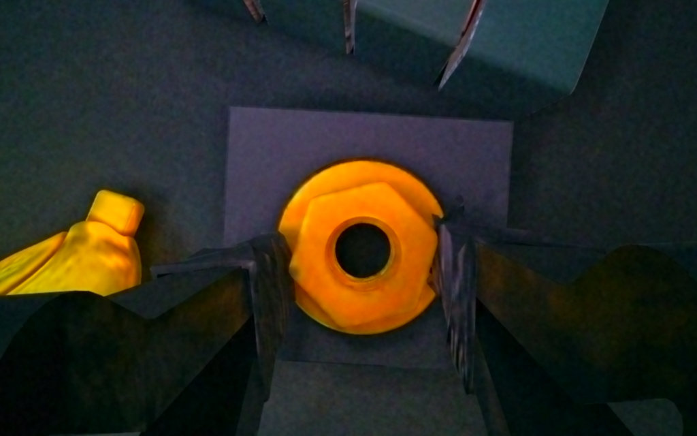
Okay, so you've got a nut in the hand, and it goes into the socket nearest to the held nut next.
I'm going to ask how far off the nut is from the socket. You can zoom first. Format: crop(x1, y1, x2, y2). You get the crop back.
crop(230, 146, 520, 436)
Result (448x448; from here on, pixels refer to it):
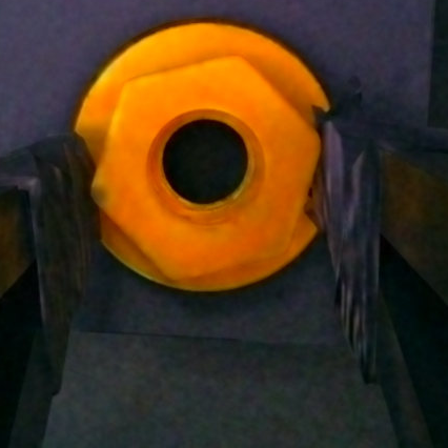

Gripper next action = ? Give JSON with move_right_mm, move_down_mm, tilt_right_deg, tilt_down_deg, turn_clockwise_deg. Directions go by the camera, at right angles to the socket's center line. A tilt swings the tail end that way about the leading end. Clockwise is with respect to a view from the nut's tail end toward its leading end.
{"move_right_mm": -0.1, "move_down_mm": -0.2, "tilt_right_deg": 1, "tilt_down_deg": -1, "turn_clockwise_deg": 0}
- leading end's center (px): [205, 157]
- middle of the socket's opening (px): [203, 152]
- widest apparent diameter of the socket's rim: 268 px
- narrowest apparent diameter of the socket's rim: 265 px
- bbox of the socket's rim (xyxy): [70, 17, 337, 284]
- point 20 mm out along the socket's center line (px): [206, 166]
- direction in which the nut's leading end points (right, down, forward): [0.02, -0.05, 1.00]

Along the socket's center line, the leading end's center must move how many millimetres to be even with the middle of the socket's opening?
Can't tell exactly when looking along the axis: about 2 to 15 mm. A side view would settle it.
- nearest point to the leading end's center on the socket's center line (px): [204, 155]
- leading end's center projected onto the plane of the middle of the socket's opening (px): [204, 153]
